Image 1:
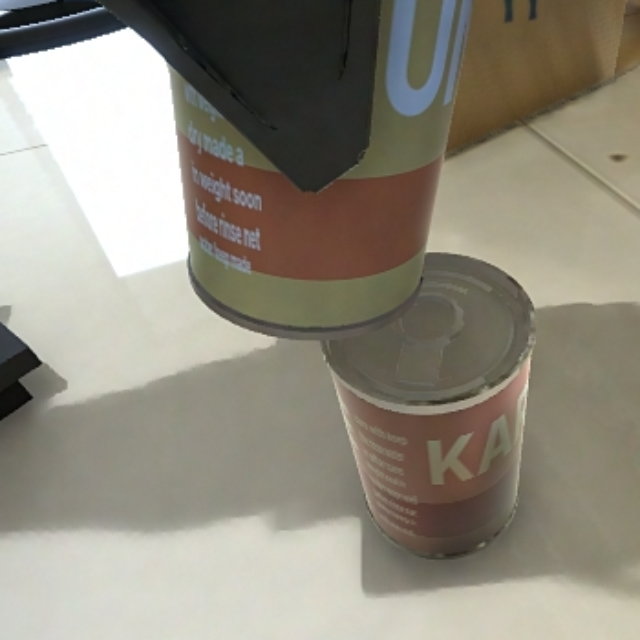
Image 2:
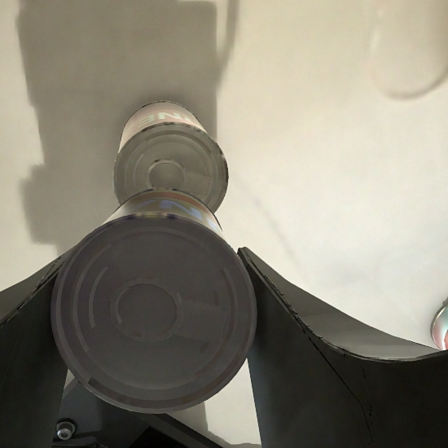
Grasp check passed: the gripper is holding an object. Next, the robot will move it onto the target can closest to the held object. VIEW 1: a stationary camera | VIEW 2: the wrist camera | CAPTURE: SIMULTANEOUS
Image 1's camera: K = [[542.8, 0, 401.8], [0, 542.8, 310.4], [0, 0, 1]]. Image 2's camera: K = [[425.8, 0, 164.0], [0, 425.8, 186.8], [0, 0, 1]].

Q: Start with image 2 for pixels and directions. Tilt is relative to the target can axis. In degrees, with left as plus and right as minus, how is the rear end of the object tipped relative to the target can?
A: +3°

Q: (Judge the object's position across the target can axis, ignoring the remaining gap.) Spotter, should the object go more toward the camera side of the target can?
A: Yes

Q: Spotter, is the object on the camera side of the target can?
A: No

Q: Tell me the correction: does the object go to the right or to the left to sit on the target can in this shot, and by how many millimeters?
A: To the right, 8.3 millimeters

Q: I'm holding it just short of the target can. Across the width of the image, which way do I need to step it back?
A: To the right.

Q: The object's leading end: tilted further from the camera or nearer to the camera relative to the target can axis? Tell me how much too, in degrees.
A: further, 14°

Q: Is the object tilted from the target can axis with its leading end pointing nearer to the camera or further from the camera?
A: further
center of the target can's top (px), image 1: (426, 317)
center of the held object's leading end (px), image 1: (310, 266)
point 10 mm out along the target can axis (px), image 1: (423, 286)
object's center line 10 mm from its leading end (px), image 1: (311, 229)
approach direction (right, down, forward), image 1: [0.09, 0.72, 0.68]
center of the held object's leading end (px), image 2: (163, 247)
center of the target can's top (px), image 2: (170, 180)
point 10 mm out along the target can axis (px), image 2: (172, 186)
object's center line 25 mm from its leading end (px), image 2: (161, 261)
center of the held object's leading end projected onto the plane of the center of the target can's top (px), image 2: (161, 232)
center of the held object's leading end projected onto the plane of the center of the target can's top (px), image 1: (322, 314)
